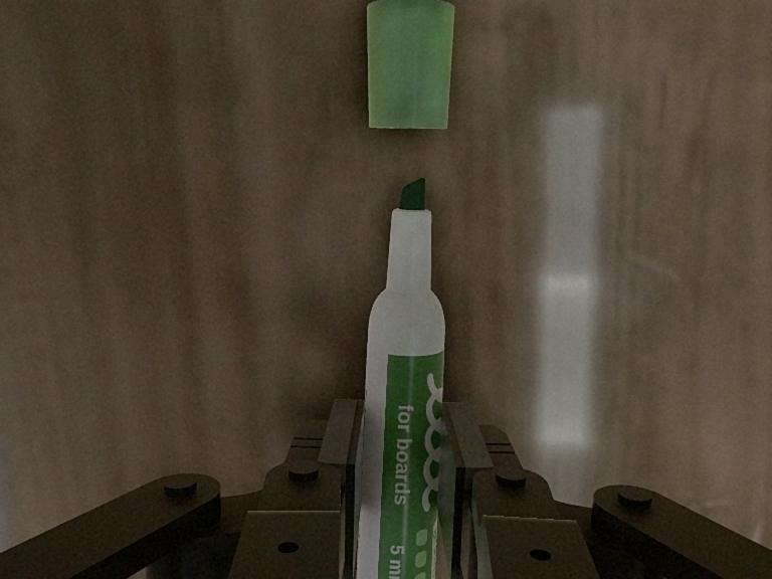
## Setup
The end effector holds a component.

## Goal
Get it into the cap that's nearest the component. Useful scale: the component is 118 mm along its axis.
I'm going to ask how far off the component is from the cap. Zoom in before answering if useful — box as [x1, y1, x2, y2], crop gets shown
[280, 70, 540, 330]
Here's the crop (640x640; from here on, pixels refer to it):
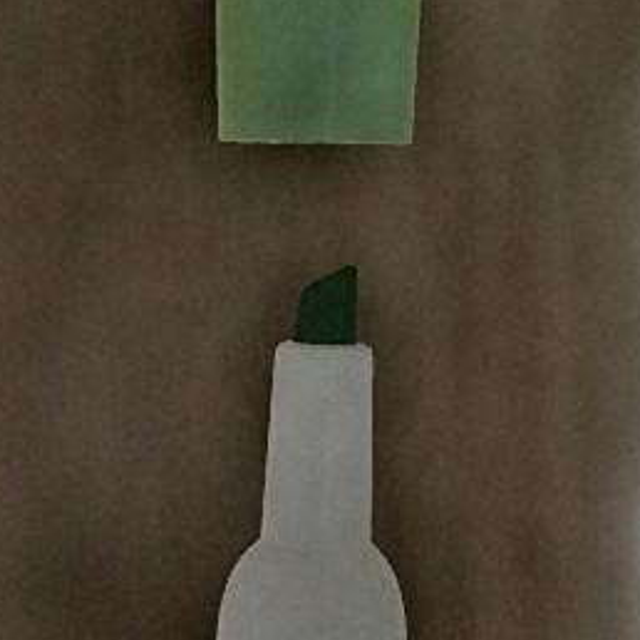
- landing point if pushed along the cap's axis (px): [341, 142]
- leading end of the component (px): [338, 263]
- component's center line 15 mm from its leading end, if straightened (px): [333, 445]
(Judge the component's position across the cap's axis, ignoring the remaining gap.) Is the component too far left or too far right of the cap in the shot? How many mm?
Right, 2.1 mm
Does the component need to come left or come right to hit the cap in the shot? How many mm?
Left, 2.1 mm
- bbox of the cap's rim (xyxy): [256, 141, 373, 143]
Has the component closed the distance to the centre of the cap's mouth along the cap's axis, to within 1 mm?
no
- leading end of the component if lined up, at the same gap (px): [312, 262]
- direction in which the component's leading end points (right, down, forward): [0.04, -0.98, -0.18]
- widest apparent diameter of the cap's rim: 117 px
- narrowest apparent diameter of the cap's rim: 0 px
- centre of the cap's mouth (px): [315, 142]
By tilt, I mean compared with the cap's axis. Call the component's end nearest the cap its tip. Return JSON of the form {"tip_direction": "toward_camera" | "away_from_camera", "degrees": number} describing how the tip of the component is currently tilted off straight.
{"tip_direction": "away_from_camera", "degrees": 2}
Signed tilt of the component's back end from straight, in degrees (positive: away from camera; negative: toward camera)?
-2°
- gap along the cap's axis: 9.6 mm
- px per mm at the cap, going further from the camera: 0.1
